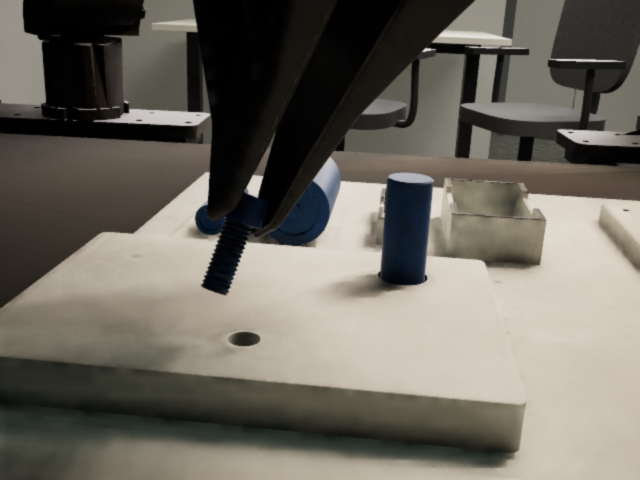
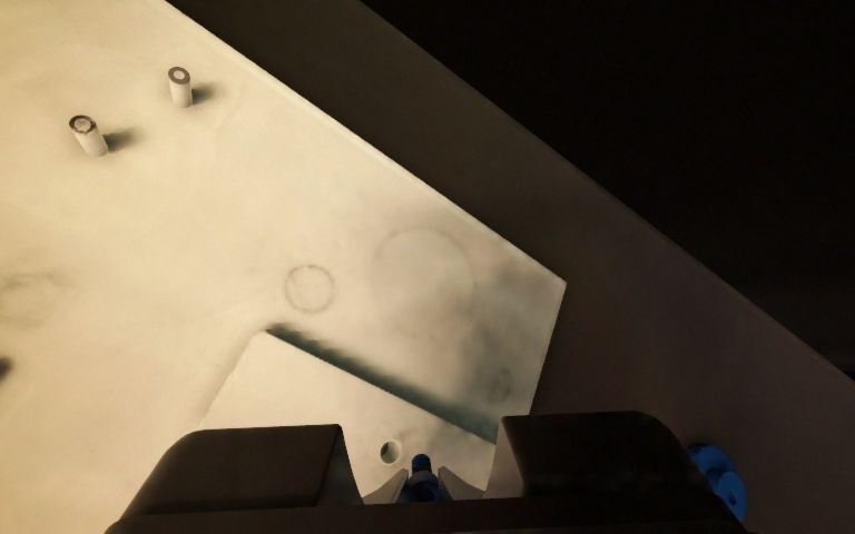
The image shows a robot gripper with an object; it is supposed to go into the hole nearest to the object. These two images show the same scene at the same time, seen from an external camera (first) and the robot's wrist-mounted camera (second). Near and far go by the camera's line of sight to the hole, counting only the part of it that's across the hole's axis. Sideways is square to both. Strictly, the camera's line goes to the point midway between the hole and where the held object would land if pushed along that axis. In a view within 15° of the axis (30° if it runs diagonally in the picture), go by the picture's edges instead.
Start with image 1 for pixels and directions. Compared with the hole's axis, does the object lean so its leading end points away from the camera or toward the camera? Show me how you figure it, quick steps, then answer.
If it were straight, the object would be seen about 68° from end-on
It's seen about 84° from end-on
Its back end leans 84 - 68 = 16° away from the camera, so its leading end points toward the camera
=> toward

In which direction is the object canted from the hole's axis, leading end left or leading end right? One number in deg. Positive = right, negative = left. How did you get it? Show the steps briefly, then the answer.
Leading end at (214, 290)
20 mm back along its center line: (239, 221)
If it were straight, that would be at (213, 220)
The difference has a component of 25.5 px right
At about 3.75 px/mm, that's 25.5 / 3.75 = 6.8 mm
Its back end leans asin(6.8 / 20) = 20° that way, so its leading end points left
=> -20
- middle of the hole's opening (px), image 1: (244, 338)
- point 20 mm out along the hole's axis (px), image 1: (244, 271)
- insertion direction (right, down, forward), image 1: [-0.04, 0.95, 0.31]
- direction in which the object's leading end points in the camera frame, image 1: [-0.34, 0.94, 0.00]
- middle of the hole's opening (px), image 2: (390, 452)
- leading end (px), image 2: (420, 462)
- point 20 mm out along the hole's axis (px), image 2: (408, 462)
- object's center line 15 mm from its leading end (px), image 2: (422, 480)
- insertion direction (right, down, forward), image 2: [-0.45, 0.19, 0.87]
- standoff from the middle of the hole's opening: 14.5 mm
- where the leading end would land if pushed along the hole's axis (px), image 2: (406, 455)
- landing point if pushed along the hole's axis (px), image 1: (214, 338)

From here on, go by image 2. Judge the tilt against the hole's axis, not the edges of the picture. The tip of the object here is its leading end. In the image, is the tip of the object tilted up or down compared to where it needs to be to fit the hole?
up

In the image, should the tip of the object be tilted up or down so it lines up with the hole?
down
